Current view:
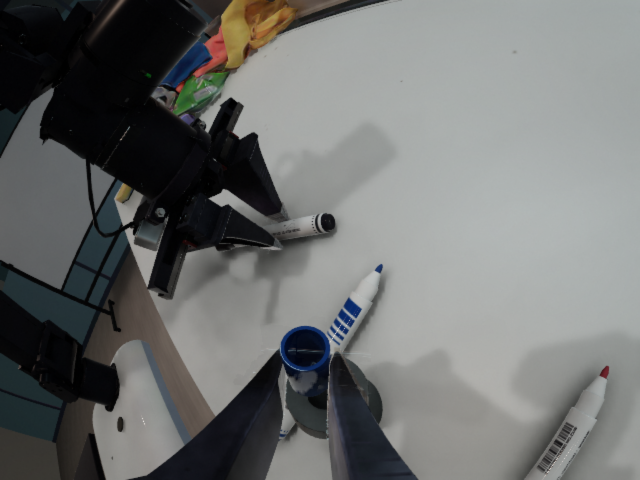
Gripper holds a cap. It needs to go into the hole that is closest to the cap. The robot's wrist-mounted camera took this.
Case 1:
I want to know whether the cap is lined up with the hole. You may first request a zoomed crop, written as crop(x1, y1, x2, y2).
crop(230, 310, 360, 440)
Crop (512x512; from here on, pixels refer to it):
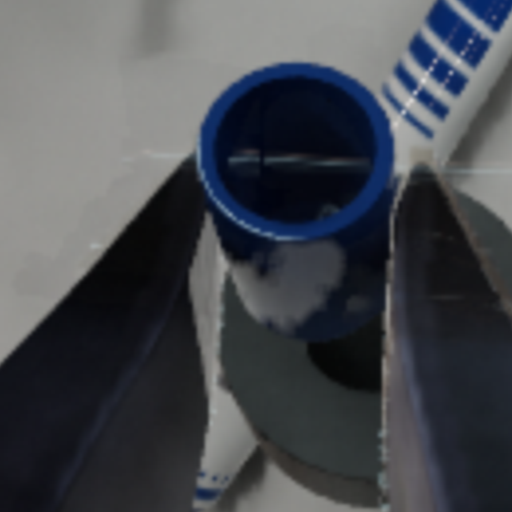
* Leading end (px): [322, 270]
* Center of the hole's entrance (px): [382, 321]
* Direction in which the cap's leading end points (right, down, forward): [0.02, 0.68, 0.74]
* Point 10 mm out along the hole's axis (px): [382, 296]
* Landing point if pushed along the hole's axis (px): [329, 323]
